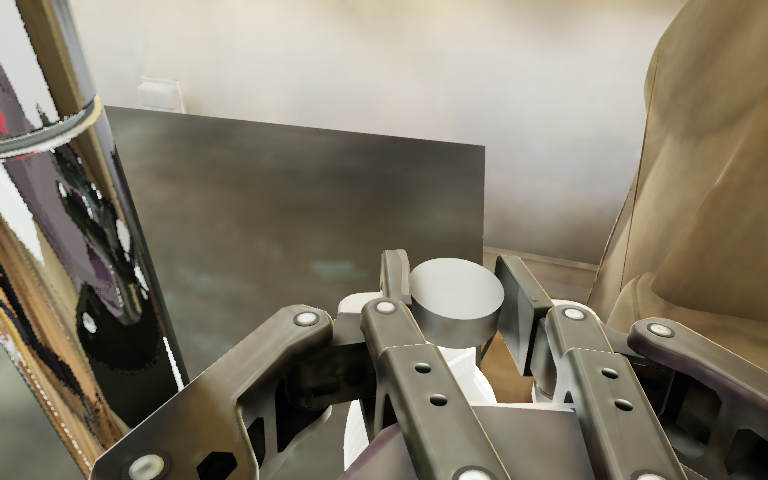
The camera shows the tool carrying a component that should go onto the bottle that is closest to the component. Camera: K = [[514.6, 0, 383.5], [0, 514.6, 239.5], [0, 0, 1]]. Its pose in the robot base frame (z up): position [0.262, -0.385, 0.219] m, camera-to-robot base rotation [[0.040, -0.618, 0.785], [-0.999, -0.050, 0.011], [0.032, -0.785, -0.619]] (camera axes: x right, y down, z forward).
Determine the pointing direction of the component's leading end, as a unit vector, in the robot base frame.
[-0.07, 0.02, -1.00]
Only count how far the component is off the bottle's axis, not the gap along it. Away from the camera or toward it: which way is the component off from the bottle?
away
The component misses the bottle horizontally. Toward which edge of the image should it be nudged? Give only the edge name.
left
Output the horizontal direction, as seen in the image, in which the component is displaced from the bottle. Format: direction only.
right
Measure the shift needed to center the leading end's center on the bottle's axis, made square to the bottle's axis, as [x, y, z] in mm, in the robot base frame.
[-6.4, 4.1, 0.0]
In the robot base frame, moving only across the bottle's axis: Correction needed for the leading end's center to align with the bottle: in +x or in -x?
-x
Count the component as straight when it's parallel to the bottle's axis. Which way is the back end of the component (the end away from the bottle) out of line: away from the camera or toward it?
Away from the camera
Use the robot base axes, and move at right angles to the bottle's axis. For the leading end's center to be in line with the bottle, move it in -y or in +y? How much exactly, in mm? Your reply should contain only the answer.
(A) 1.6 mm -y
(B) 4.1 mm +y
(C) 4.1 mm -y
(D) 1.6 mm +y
B
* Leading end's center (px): (450, 315)
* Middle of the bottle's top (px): (437, 334)
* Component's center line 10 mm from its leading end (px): (454, 291)
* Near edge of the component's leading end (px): (445, 348)
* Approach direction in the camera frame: [-0.03, 0.78, 0.62]
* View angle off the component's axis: 49 deg
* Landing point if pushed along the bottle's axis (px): (449, 320)
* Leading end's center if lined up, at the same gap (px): (438, 329)
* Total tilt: 4 deg
